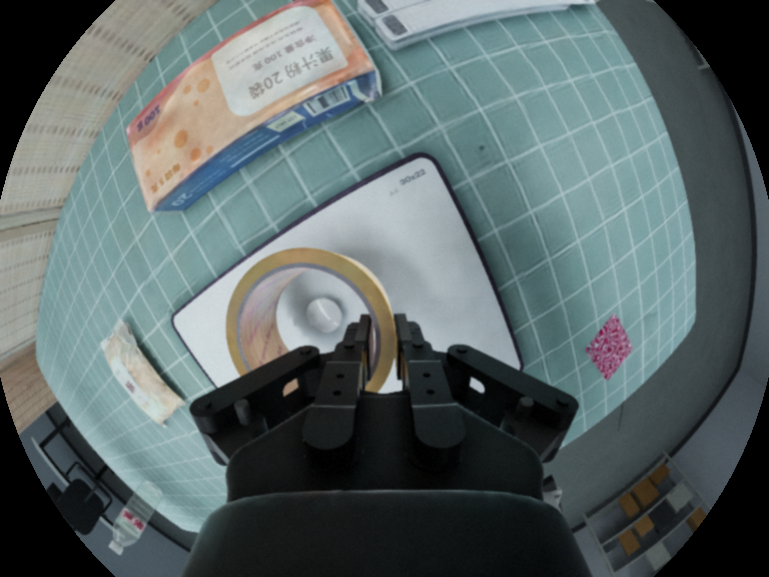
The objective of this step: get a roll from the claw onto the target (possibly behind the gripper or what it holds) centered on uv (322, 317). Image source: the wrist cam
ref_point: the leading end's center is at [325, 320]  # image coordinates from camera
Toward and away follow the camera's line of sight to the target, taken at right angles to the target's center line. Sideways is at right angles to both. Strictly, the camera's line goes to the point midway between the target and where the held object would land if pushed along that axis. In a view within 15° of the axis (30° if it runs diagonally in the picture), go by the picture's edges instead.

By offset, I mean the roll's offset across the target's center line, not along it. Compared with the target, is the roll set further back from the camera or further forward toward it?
Further forward
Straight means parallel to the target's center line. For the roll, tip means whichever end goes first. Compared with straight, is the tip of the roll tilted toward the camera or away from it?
The tip is tilted 10° away from the camera.
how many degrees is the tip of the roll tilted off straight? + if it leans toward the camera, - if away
-10°
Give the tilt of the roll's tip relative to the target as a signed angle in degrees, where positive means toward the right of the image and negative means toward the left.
+5°
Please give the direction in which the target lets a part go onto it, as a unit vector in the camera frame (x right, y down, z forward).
[0.00, -0.28, 0.96]
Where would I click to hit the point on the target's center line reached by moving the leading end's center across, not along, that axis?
[317, 326]
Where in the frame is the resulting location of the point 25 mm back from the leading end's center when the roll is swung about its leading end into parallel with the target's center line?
[317, 335]
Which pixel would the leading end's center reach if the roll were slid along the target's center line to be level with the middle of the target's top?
[329, 311]
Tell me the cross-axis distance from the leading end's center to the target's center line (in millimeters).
8.0
